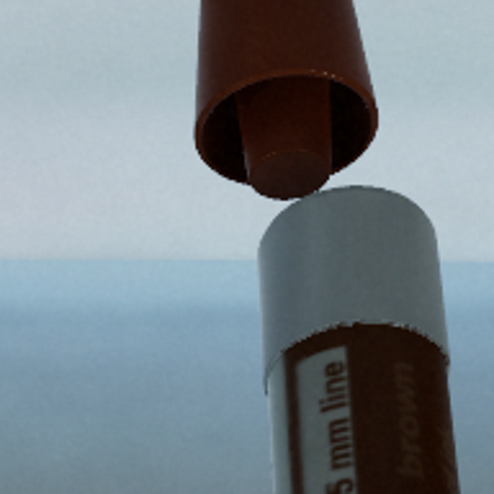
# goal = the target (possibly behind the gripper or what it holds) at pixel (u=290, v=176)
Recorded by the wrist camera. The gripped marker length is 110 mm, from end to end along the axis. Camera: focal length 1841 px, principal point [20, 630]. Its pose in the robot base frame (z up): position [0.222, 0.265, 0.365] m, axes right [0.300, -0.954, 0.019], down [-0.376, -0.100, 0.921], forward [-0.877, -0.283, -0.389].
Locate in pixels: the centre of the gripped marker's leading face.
[345, 242]
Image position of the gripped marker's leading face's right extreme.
[436, 231]
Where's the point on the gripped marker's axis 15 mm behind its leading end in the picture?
[356, 363]
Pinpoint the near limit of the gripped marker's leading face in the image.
[340, 181]
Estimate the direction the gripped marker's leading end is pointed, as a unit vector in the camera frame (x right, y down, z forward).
[0.02, -0.88, 0.48]
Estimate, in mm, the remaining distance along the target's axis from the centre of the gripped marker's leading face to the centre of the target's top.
8 mm
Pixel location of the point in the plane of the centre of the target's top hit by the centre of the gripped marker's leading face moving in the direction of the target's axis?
[339, 180]
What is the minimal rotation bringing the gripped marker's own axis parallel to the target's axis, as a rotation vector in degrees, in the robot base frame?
[4, -5, 0]
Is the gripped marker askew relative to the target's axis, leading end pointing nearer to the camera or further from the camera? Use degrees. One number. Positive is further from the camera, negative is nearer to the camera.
6
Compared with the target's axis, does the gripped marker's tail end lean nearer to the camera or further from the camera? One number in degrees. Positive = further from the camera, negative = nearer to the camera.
-6
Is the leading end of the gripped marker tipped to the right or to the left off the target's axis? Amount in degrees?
Right, 1 deg
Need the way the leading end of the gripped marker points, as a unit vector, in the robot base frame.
[-0.08, -0.06, -0.99]
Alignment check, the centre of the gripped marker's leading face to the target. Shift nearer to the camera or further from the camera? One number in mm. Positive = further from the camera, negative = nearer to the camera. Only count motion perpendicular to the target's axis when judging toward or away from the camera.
-2
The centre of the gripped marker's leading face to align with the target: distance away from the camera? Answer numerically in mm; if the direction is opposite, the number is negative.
-2
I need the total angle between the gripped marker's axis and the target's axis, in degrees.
6 deg
